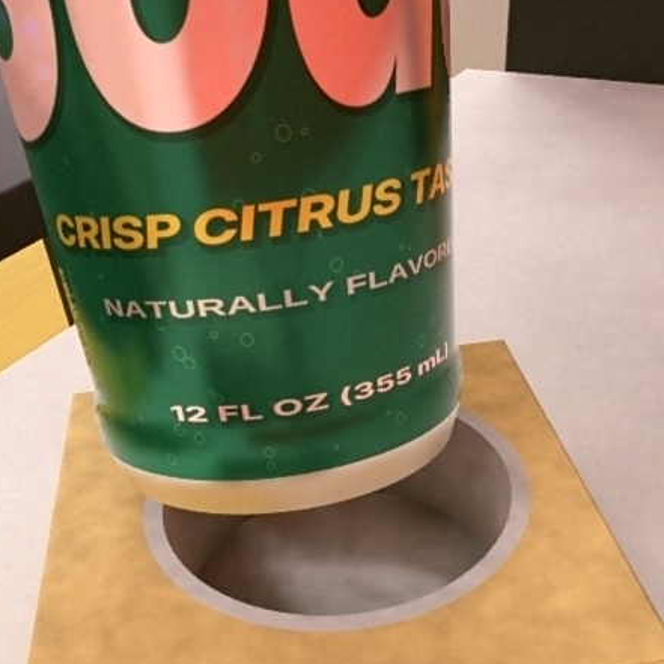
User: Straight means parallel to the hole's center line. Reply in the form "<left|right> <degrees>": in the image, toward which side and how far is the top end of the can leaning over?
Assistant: left 2

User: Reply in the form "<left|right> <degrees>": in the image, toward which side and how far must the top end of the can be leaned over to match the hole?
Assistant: right 2

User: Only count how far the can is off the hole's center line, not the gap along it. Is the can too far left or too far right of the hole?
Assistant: left

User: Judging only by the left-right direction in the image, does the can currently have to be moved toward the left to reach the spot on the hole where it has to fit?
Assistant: No

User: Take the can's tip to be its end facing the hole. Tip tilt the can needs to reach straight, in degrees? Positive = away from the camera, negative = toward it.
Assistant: +12°

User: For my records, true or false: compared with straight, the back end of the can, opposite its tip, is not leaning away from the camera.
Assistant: False

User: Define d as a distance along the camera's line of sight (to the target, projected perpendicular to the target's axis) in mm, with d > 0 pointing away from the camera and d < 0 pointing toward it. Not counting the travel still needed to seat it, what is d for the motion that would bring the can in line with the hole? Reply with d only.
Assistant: -3.5
